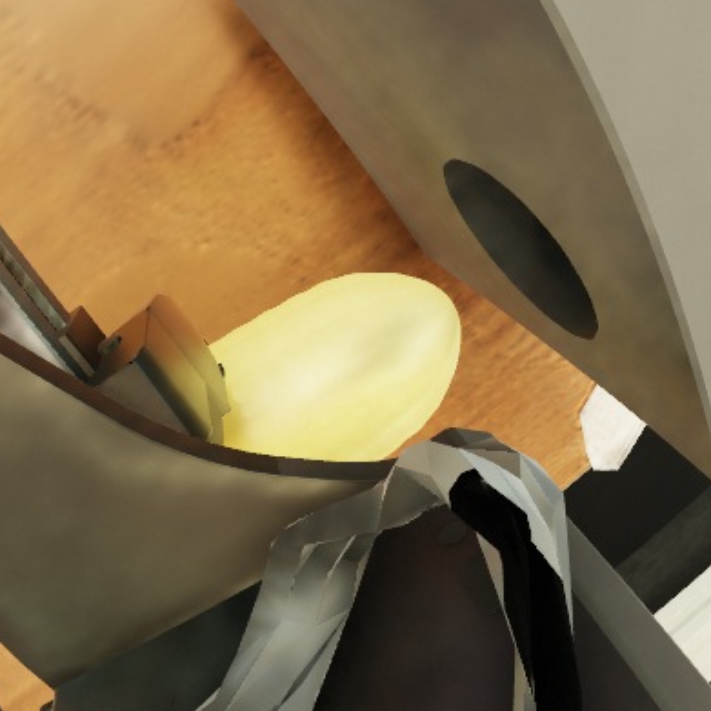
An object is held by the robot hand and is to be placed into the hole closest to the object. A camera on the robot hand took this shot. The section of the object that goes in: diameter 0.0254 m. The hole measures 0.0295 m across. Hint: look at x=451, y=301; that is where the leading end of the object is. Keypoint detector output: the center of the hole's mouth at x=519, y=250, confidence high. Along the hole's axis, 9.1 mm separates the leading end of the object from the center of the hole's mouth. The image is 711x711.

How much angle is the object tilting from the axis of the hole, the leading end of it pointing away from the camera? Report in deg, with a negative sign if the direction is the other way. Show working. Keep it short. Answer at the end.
If it were straight, the object would be seen about 81° from end-on
It's seen about 84° from end-on
Its tail end leans 84 - 81 = 3° farther from the camera, so its leading end points closer to the camera
Final answer: -3

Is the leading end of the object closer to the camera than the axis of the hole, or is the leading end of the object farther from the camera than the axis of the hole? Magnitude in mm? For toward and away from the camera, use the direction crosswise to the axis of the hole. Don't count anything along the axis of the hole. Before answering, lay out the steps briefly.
Leading end at x=451, y=301, hole at x=519, y=250
Gap along the axis ≈ 9.1 mm
Pushed straight in, it lands at x=495, y=264
Its miss has a component of 26.1 px farther from the camera
Scale that way ≈ 1.75 px/mm
Offset = 26.1 / 1.75 = 14.9 mm
Final answer: Farther, 14.9 mm

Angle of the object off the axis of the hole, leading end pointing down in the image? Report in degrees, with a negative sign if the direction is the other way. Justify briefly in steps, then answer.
Leading end at x=451, y=301
30 mm back along its center line: x=287, y=411
If it were straight, that would be at x=299, y=429
The difference has a component of 21.4 px up in the image
At about 6.56 px/mm, that's 21.4 / 6.56 = 3.3 mm
Its tail end leans asin(3.3 / 30) = 6° that way, so its leading end points down in the image
Final answer: 6
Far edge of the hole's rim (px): x=498, y=267
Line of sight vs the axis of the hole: 74°
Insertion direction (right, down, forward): [0.76, -0.64, -0.15]
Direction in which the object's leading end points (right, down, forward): [0.81, -0.55, -0.20]
